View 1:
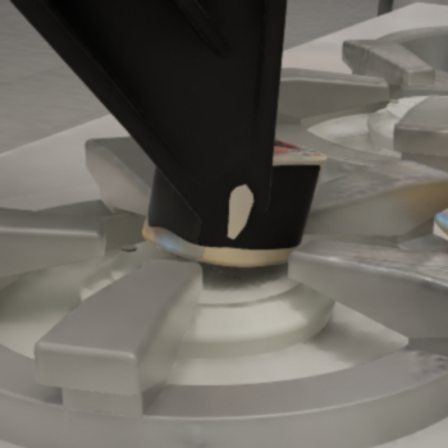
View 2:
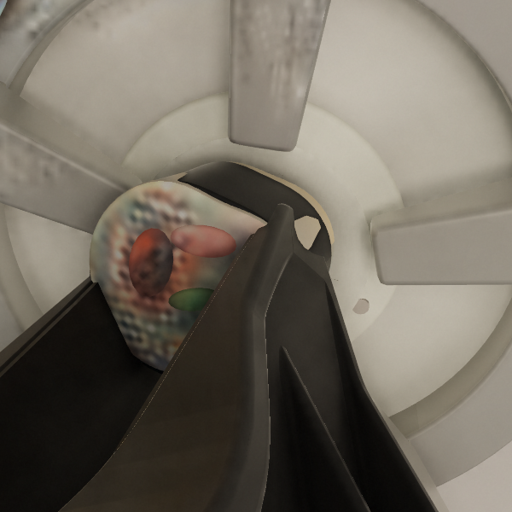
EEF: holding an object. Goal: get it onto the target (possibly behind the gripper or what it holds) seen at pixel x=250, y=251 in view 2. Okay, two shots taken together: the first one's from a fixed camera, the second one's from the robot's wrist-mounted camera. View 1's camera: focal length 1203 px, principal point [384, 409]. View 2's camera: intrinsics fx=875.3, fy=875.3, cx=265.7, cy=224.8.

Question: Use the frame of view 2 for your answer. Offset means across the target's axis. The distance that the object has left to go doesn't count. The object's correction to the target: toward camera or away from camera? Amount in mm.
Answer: Away from camera, 2.1 mm.

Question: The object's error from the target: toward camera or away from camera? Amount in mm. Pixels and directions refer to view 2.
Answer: Toward camera, 2.1 mm.

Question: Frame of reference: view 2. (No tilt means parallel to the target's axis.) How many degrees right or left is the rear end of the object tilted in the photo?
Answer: 10° left.

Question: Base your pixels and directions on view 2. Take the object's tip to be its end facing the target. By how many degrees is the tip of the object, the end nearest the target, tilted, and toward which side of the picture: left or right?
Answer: 10° to the right
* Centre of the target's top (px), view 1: [210, 265]
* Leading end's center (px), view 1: [218, 249]
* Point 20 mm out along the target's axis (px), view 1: [208, 175]
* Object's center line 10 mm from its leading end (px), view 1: [223, 203]
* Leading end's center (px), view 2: [248, 250]
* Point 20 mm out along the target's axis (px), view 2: [233, 306]
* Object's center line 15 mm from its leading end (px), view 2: [220, 285]
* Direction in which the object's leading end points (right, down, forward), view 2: [0.27, -0.34, 0.90]
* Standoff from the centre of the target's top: 4.0 mm
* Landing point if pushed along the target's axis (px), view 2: [251, 240]
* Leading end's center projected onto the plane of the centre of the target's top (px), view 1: [218, 266]

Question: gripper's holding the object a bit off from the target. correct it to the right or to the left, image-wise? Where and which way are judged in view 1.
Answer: to the left

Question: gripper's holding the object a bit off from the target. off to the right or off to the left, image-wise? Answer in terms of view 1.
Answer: to the right
